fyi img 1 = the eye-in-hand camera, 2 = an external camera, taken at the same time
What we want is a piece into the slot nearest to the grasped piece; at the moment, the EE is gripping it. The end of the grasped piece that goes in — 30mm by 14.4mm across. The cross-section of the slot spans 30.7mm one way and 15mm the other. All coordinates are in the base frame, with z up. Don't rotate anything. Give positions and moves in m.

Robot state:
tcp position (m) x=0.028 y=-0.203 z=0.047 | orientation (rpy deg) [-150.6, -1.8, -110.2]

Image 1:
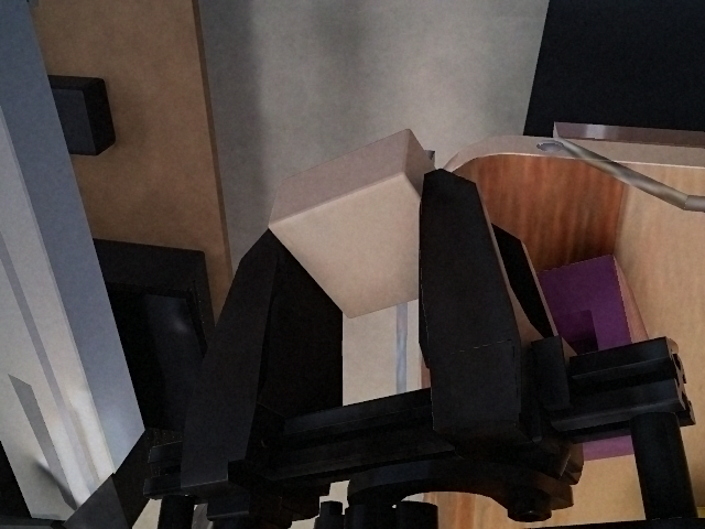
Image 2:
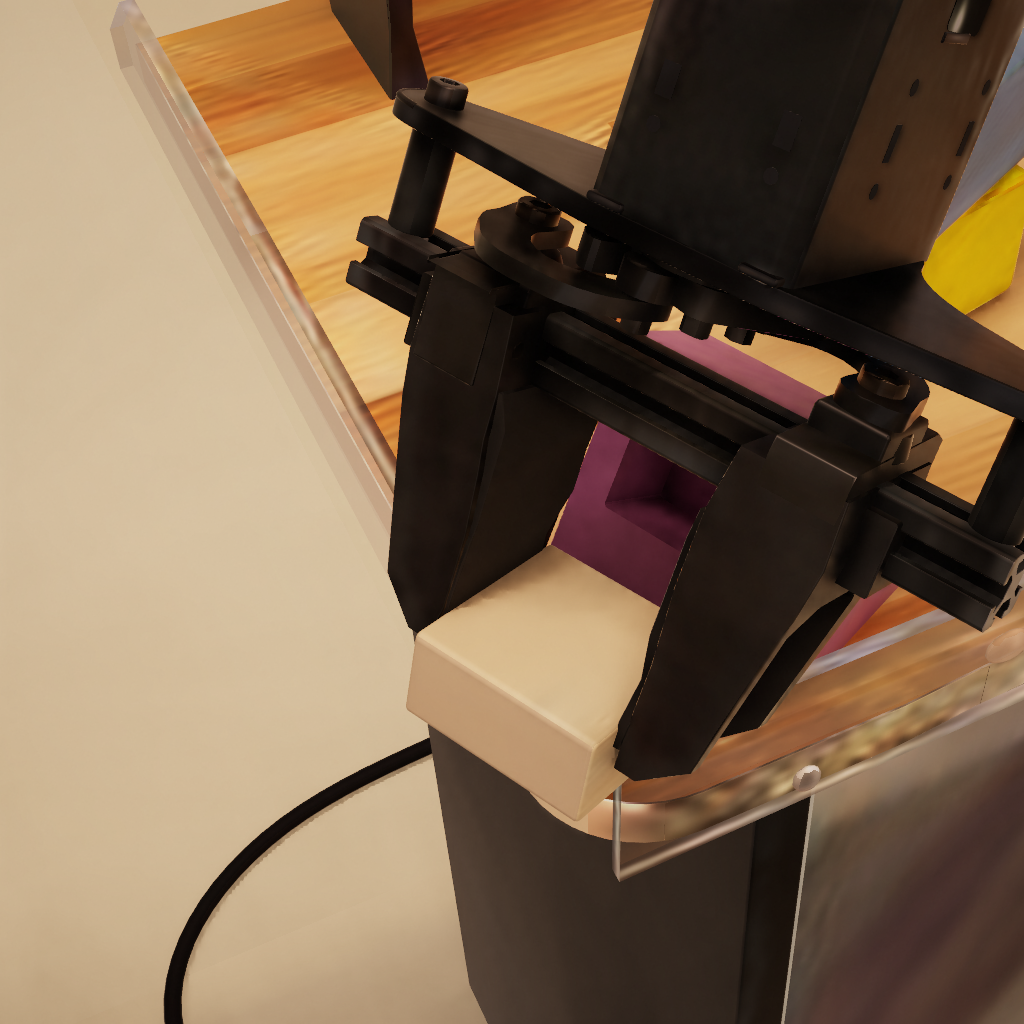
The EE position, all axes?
x=0.028 y=-0.203 z=0.047
